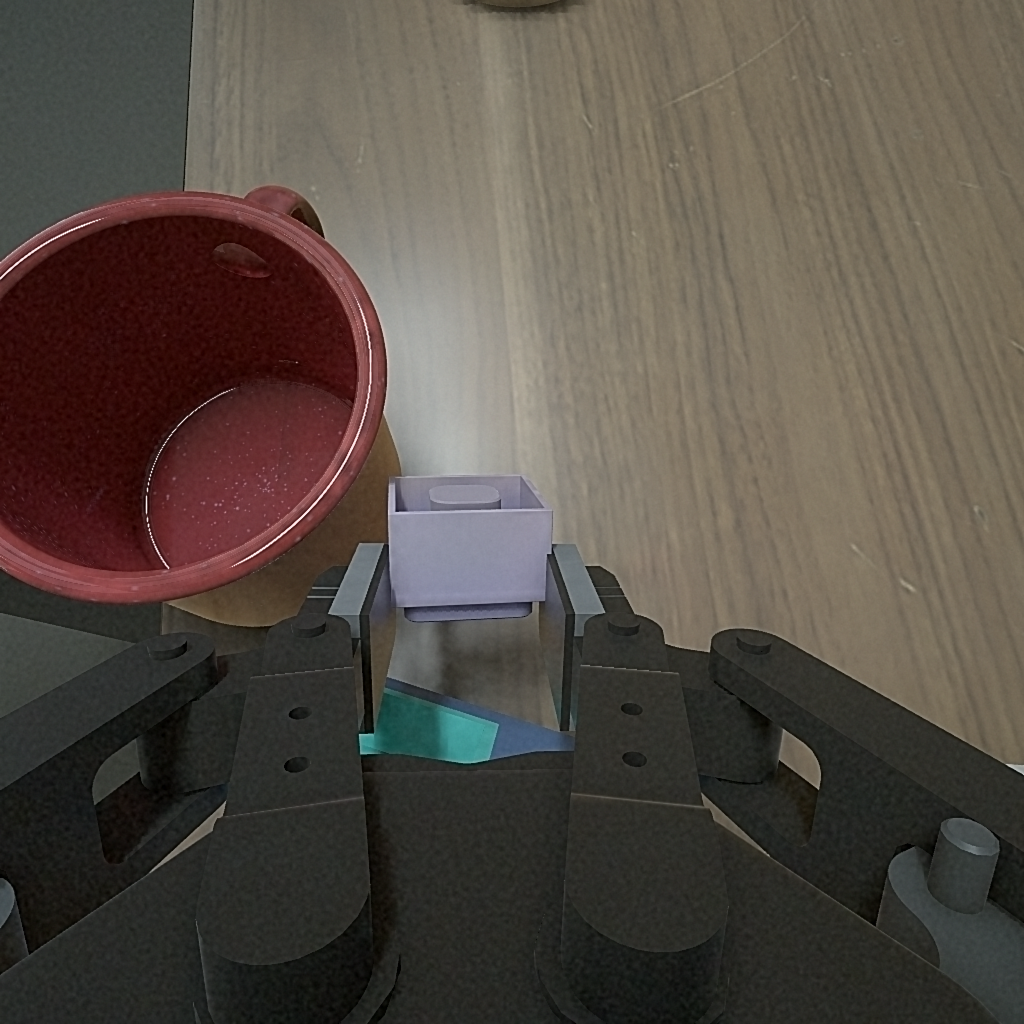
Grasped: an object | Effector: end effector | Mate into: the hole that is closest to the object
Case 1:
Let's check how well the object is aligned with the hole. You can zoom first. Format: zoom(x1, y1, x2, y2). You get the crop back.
zoom(180, 360, 630, 810)
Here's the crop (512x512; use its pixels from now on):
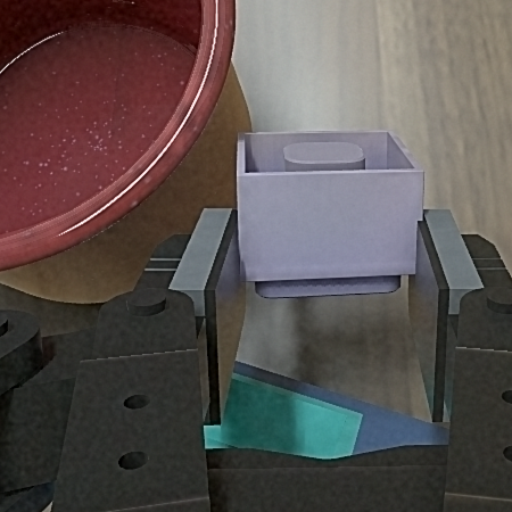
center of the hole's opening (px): [255, 422]
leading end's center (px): [323, 268]
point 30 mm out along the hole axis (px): [297, 274]
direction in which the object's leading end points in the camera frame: [-0.02, 0.96, 0.27]
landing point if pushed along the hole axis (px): [280, 415]
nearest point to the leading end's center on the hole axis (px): [299, 269]
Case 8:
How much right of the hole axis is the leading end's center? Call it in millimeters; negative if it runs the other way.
4.4
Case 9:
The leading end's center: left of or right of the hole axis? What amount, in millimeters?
4.4 mm right
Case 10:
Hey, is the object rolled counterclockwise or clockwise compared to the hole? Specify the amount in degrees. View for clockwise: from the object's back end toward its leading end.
16° counterclockwise
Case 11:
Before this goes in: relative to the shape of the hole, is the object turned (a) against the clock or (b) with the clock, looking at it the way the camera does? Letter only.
a
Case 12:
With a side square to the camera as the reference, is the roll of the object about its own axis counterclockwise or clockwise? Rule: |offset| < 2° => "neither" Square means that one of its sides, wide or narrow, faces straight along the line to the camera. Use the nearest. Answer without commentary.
counterclockwise
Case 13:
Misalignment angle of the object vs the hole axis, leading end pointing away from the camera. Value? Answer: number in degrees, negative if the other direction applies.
9
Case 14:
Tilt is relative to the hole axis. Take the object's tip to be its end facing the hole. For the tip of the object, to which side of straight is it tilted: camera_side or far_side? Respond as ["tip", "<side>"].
["tip", "far_side"]
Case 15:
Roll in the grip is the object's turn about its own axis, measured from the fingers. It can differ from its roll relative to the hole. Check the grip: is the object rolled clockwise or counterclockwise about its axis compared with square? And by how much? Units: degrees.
6° counterclockwise
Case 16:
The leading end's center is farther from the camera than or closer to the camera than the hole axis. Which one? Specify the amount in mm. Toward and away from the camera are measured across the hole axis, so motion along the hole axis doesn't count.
6.0 mm farther
